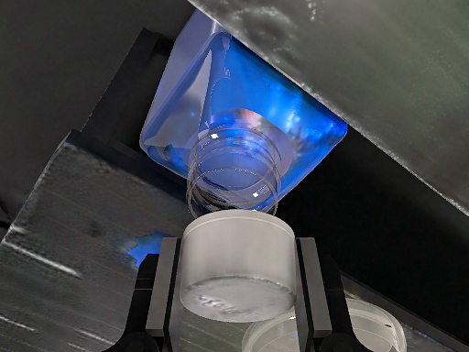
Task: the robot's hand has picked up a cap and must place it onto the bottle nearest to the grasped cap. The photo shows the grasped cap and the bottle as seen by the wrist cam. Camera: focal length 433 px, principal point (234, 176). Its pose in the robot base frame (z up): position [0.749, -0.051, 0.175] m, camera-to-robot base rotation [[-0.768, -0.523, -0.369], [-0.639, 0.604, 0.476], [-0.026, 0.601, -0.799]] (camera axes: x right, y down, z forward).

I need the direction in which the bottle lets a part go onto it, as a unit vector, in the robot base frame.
[0.00, 0.00, -1.00]
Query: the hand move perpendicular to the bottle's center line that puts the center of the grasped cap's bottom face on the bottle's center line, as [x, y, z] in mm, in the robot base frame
[8.4, -5.7, 0.0]
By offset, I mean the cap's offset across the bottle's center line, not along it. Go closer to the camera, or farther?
Closer.
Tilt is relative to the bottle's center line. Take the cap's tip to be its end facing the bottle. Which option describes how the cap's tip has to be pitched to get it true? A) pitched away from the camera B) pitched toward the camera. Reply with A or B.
A
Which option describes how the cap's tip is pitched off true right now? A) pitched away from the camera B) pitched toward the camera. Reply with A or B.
B
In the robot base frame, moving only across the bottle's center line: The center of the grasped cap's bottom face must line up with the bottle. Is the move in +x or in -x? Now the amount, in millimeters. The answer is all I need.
+x, 8 mm
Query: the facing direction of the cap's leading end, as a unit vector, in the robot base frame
[0.16, -0.19, -0.97]
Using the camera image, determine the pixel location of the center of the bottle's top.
(231, 204)
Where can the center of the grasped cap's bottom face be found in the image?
(238, 240)
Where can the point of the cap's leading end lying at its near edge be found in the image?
(240, 208)
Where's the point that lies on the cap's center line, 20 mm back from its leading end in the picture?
(237, 292)
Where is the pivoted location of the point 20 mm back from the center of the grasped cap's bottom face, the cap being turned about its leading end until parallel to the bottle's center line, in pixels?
(237, 284)
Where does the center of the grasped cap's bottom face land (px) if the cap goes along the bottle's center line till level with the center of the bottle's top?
(239, 223)
